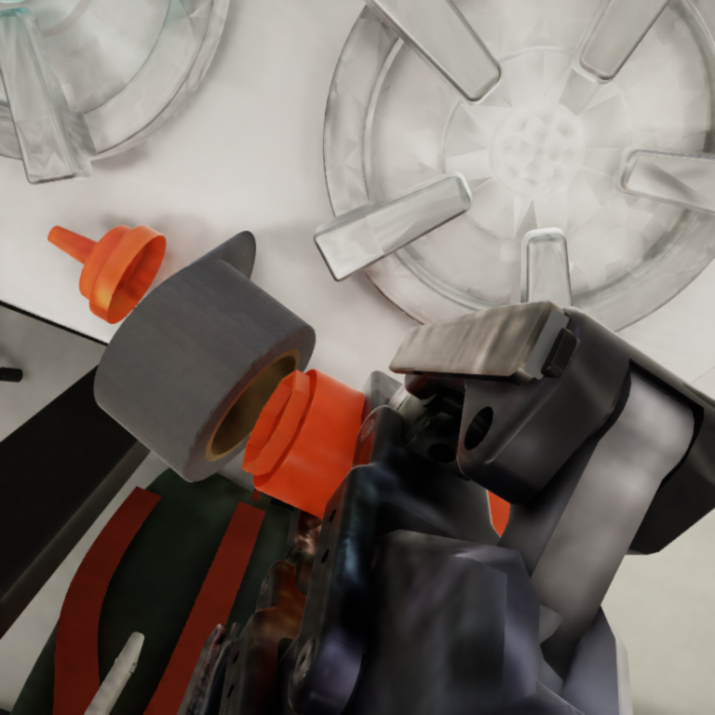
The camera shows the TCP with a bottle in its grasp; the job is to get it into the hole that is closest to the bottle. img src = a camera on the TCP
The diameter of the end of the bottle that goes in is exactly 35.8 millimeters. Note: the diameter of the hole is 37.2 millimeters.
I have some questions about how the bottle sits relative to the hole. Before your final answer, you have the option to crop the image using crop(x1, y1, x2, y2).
crop(100, 260, 370, 530)
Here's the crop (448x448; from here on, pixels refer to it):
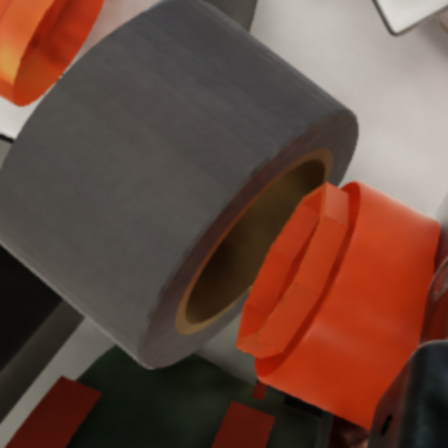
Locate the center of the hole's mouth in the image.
[258, 241]
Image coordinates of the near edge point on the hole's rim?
[235, 223]
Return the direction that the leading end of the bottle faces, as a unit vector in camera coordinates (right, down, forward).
[-0.84, -0.47, -0.28]
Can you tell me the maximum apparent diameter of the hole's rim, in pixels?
210
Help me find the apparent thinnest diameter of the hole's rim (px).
53
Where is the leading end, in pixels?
[281, 264]
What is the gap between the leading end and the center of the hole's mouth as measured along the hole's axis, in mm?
10
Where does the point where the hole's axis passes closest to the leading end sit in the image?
[302, 277]
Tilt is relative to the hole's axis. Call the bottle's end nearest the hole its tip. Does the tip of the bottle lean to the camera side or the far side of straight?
It leans to the camera side, by 25.0°.
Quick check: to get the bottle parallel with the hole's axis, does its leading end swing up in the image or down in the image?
Up
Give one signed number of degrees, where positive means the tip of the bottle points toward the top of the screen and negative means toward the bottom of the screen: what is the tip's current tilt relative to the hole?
-11.7
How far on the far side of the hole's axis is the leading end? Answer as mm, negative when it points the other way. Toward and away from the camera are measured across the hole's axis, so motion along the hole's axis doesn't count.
-20
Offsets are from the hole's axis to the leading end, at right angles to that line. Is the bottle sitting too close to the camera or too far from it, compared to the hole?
Too close
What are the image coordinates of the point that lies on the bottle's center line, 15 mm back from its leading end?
[361, 304]
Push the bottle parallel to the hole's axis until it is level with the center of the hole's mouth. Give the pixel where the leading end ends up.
[232, 224]
